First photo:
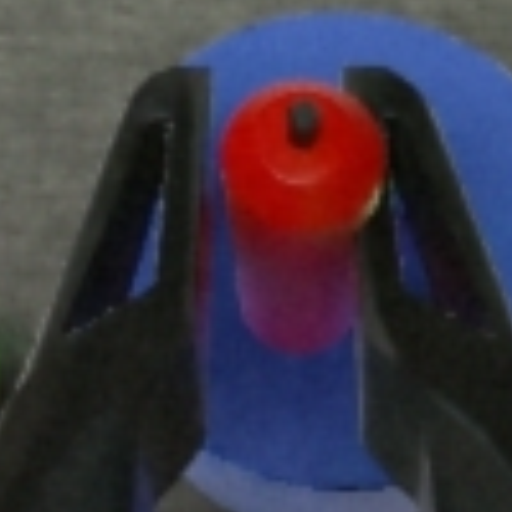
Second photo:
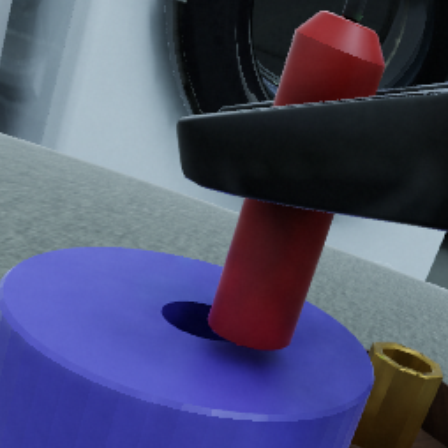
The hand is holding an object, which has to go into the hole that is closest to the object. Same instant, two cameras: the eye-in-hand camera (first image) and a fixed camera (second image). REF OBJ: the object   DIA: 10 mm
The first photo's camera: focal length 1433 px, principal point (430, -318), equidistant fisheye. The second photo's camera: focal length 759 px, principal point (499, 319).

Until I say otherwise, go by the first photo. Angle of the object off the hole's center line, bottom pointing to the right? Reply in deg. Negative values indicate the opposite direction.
1

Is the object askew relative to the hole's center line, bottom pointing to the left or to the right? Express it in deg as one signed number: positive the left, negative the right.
-1

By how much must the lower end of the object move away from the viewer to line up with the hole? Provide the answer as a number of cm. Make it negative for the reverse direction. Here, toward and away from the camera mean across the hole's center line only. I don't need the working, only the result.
0.66

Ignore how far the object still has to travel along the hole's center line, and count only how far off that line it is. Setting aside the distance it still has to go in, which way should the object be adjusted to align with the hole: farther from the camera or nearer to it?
Farther

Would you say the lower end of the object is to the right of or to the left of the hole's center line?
Left

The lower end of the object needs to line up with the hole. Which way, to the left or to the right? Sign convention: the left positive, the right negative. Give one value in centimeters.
-0.32
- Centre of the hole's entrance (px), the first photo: (346, 237)
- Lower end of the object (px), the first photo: (299, 297)
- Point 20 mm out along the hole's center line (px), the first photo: (360, 161)
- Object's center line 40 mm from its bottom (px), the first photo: (303, 125)
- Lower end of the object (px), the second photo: (249, 331)
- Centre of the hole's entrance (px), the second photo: (206, 320)
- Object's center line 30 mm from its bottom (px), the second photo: (326, 92)
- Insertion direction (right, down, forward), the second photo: [-0.38, 0.88, 0.27]
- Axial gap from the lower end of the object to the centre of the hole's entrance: 0.24 cm
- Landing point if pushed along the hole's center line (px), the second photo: (243, 348)
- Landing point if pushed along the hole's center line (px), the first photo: (299, 304)

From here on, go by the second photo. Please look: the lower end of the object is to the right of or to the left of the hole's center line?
Right

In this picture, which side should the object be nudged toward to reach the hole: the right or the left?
It should be nudged toward the left.
